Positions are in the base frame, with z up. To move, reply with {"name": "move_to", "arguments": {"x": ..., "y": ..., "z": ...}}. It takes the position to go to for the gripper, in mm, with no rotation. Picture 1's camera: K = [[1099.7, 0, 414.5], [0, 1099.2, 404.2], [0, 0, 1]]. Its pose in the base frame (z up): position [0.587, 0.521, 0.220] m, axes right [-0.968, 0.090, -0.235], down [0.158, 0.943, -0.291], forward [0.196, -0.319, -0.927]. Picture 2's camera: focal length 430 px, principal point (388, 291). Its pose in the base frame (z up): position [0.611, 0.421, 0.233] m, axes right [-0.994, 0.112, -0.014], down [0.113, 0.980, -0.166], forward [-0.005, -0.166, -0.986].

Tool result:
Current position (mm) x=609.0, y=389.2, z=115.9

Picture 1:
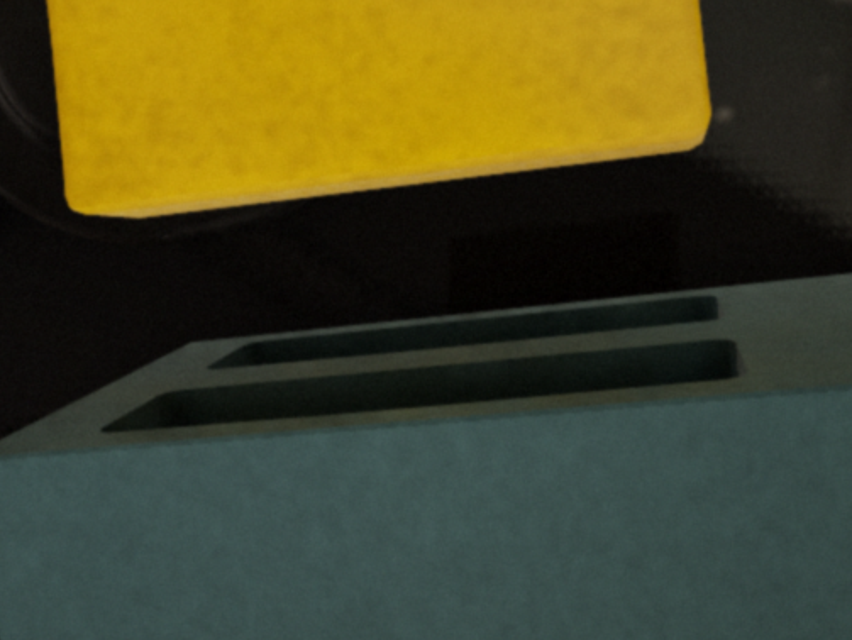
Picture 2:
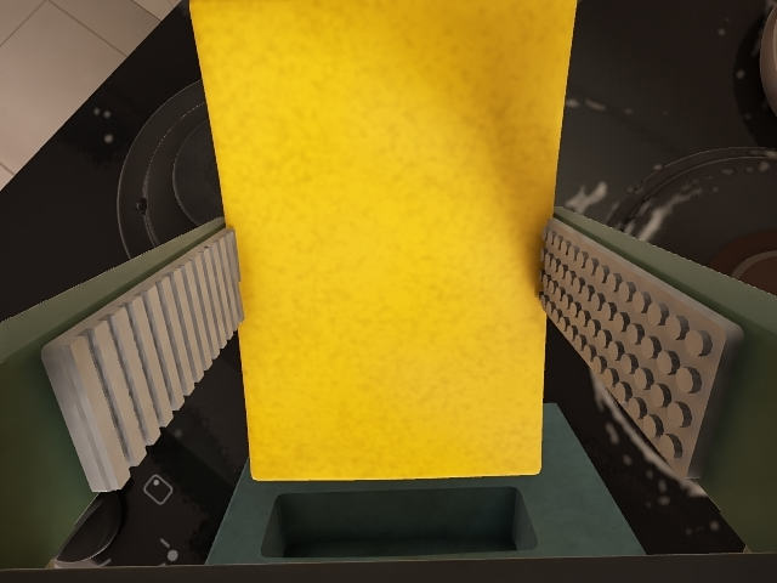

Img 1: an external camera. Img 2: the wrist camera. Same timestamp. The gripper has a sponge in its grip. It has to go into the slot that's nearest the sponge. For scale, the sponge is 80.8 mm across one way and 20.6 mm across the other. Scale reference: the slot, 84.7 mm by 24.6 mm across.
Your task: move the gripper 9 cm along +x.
{"name": "move_to", "arguments": {"x": 699.0, "y": 389.2, "z": 115.9}}
